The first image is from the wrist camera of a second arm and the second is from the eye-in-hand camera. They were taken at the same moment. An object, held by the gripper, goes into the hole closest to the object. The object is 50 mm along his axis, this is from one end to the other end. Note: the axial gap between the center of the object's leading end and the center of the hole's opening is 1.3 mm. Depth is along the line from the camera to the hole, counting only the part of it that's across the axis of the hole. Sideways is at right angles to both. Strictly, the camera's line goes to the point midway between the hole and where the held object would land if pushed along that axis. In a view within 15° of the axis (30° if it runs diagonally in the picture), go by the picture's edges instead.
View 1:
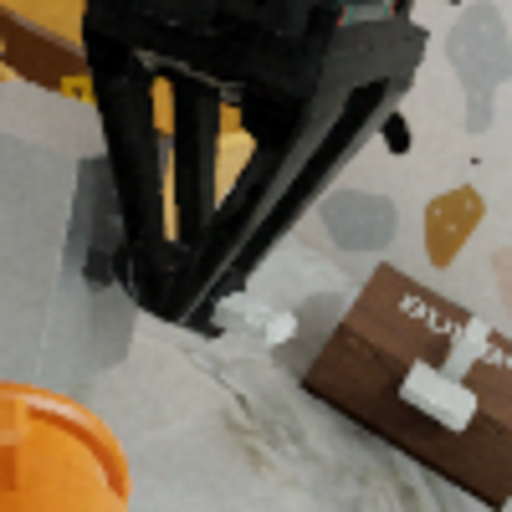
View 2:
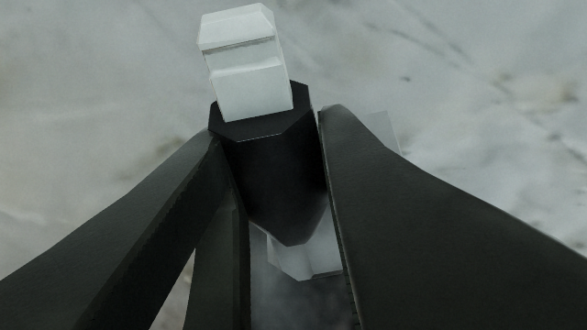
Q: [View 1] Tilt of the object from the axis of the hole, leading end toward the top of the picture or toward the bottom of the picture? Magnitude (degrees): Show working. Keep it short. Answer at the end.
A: Leading end at (119, 258)
50 mm back along its center line: (286, 333)
If it were straight, that would be at (289, 325)
The difference has a component of 9.2 px toward the bottom of the picture
At about 4.12 px/mm, that's 9.2 / 4.12 = 2.2 mm
Its rear end leans asin(2.2 / 50) = 3° that way, so its leading end points toward the top of the picture
Answer: up, 3 deg

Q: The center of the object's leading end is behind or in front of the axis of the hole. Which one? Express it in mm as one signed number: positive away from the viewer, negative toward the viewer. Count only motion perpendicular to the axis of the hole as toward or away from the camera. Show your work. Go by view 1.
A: View 1: leading end at (119, 258), hole at (107, 253)
View 2: leading end at (295, 229), hole at (314, 236)
Let g be the gap along the axis, d the offset away from view 1's camera, and s the offset downward in view 1
s ≈ 0.0 mm
In view 1 it looks 3.1 mm out along the axis: 0.89 g + 0.46 d = 3.1
In view 2 it looks -3.7 mm across the axis (right is positive): -0.87 d + 0.5 s = -3.7
Solving: g = 1.3 mm, d = 4.3 mm
Answer: +4.3

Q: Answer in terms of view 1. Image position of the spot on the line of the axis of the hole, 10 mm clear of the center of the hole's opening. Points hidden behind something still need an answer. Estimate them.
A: (140, 266)

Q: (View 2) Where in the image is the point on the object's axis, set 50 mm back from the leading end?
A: (230, 12)

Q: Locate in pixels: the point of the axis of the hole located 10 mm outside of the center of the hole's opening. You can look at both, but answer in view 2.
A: (306, 205)

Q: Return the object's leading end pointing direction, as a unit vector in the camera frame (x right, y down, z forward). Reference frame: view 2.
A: [0.20, 0.74, 0.65]

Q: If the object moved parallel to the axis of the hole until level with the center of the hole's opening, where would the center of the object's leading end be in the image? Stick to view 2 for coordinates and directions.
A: (296, 233)

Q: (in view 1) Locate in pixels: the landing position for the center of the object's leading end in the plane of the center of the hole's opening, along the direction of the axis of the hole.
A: (114, 256)
